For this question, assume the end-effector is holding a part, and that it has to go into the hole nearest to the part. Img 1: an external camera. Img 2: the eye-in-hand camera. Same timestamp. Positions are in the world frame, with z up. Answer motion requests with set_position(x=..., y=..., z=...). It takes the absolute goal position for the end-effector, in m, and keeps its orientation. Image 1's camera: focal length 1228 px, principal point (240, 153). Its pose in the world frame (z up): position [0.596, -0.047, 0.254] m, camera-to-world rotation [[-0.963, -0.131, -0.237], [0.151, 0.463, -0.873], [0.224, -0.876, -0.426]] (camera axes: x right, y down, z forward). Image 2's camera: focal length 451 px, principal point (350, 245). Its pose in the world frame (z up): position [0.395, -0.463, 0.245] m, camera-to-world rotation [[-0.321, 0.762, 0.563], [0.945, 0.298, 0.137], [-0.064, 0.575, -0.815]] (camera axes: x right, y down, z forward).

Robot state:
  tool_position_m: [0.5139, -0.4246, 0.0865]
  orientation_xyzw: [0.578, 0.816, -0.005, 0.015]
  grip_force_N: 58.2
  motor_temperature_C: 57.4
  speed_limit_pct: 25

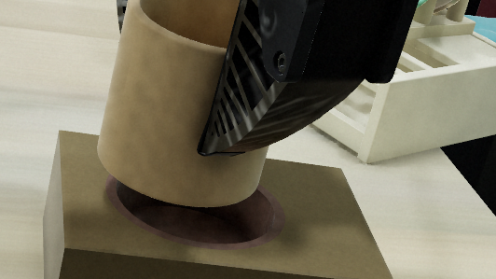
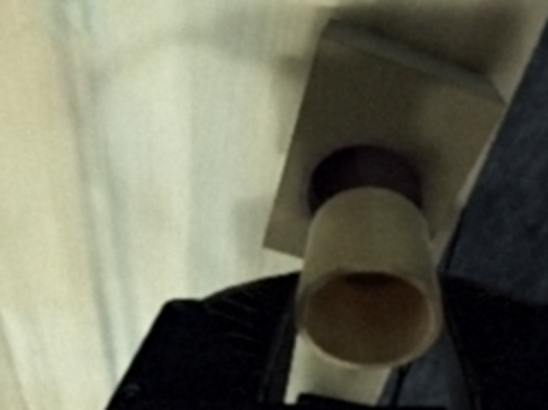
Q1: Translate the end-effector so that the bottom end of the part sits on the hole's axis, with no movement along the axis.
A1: set_position(x=0.5030, y=-0.4313, z=0.0865)
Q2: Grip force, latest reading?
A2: 58.2 N
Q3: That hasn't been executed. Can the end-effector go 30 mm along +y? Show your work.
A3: Now at [0.5139, -0.4246, 0.0865]
Move by [0.0000, 0.0300, 0.0000]
x: 0.5139 + 0.0000 = 0.5139
y: -0.4246 + 0.0300 = -0.3946
z: 0.0865 + 0.0000 = 0.0865
Final answer: set_position(x=0.5139, y=-0.3946, z=0.0865)
